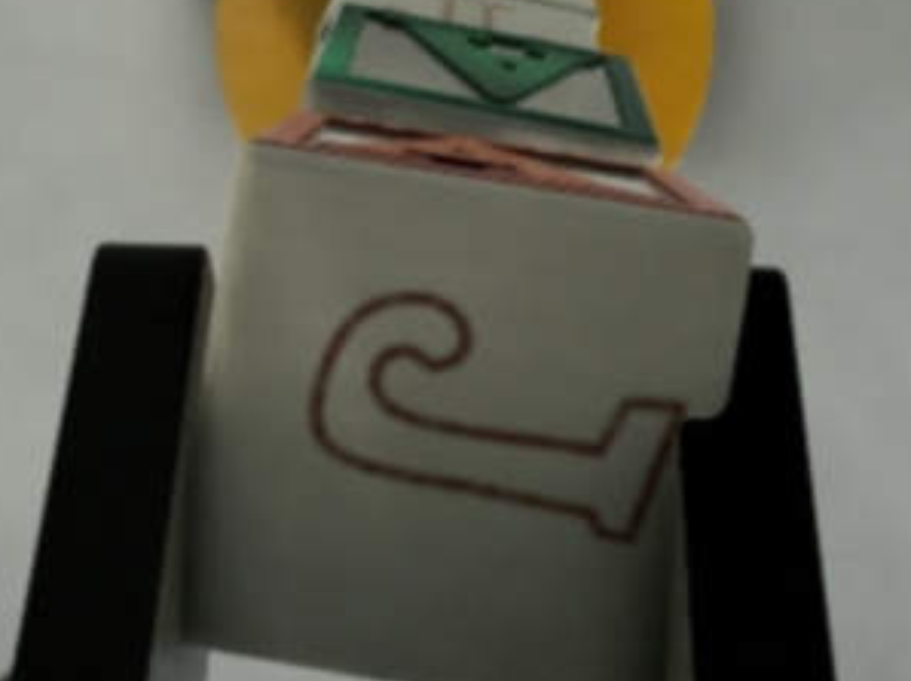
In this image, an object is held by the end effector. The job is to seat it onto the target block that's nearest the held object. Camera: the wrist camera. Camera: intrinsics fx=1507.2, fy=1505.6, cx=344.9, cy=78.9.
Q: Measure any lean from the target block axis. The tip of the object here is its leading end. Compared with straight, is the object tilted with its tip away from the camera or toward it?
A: It's tilted with its tip away from the camera.
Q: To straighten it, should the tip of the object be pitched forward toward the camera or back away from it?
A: The tip should be pitched forward toward the camera.
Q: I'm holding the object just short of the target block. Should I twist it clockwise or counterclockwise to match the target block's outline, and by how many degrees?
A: Clockwise, 2 degrees.
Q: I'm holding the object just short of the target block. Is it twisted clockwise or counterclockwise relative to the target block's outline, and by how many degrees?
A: Counterclockwise, 2 degrees.
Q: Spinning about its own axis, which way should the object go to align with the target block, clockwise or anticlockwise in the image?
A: It should go clockwise.
